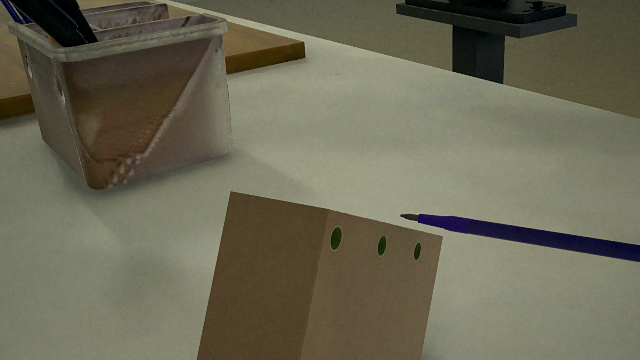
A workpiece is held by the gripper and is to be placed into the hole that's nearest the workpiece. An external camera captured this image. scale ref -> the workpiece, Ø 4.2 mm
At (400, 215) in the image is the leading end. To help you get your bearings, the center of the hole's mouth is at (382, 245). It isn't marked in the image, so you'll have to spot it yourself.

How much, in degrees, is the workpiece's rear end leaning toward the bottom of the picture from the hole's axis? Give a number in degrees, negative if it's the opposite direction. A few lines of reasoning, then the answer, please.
Leading end at (400, 215)
50 mm back along its center line: (591, 245)
If it were straight, that would be at (590, 248)
The difference has a component of 3.1 px toward the top of the picture
At about 4.11 px/mm, that's 3.1 / 4.11 = 0.8 mm
Its rear end leans asin(0.8 / 50) = 1° that way, so its leading end points toward the bottom of the picture
Final answer: -1
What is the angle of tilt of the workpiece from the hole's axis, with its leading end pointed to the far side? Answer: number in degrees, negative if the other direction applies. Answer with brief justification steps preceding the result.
If it were straight, the workpiece would be seen about 68° from end-on
It's seen about 69° from end-on
Its rear end leans 69 - 68 = 1° to the far side, so its leading end points to the near side
Final answer: -1
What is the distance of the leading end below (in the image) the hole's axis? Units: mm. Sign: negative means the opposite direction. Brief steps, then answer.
Leading end at (400, 215), hole at (382, 245)
Gap along the axis ≈ 3.4 mm
Pushed straight in, it lands at (389, 213)
Its miss has a component of 33.1 px toward the top of the picture
Scale that way ≈ 3.6 px/mm
Offset = 33.1 / 3.6 = 9.2 mm
Final answer: -9.2
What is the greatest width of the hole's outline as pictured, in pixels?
21 px
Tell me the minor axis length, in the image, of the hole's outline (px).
8 px
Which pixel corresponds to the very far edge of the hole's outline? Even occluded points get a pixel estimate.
(386, 246)
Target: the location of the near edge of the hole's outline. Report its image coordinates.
(378, 245)
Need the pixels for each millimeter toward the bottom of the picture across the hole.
3.6
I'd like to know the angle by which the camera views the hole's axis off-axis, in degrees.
67°
